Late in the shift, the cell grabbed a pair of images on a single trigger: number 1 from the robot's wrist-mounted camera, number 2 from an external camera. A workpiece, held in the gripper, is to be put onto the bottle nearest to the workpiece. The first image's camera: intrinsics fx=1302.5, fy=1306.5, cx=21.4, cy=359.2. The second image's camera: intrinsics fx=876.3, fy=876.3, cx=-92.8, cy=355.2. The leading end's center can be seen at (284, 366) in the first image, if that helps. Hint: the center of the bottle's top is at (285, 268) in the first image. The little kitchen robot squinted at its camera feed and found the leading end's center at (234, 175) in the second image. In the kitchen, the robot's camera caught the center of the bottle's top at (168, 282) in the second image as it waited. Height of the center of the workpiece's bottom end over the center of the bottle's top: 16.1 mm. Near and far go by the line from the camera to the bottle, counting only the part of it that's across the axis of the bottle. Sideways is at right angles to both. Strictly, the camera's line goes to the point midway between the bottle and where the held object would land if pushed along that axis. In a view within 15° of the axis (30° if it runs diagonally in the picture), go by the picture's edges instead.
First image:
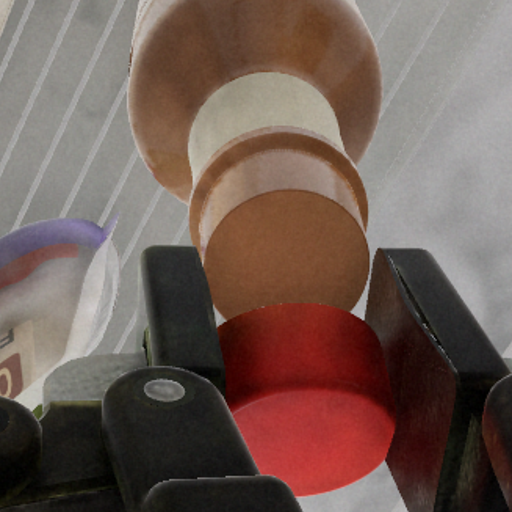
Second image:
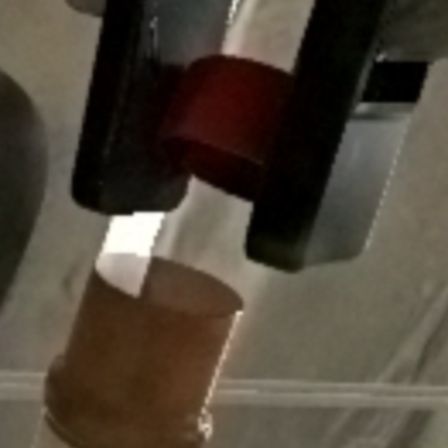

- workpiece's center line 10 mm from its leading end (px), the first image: (291, 430)
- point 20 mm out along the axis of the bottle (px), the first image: (293, 331)
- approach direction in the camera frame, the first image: [0.13, -0.45, 0.88]
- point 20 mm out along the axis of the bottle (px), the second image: (215, 149)
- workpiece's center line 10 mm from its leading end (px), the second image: (267, 111)
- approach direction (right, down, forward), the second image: [-0.19, 0.87, 0.46]
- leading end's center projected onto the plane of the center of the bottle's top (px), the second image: (196, 278)
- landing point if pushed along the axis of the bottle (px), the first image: (278, 313)
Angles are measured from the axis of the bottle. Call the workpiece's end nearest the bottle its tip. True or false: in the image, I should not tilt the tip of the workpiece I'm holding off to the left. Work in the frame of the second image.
True
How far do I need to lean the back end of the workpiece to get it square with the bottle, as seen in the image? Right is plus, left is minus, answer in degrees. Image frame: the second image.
-7°
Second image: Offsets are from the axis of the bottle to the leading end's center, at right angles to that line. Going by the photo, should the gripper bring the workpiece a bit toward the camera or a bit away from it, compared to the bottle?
A bit toward the camera, 5.8 mm.
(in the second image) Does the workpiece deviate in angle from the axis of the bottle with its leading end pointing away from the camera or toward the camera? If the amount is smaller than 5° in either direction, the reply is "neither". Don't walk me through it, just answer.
toward
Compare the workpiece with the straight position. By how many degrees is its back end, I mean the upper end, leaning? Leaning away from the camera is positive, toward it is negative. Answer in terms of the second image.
+24°
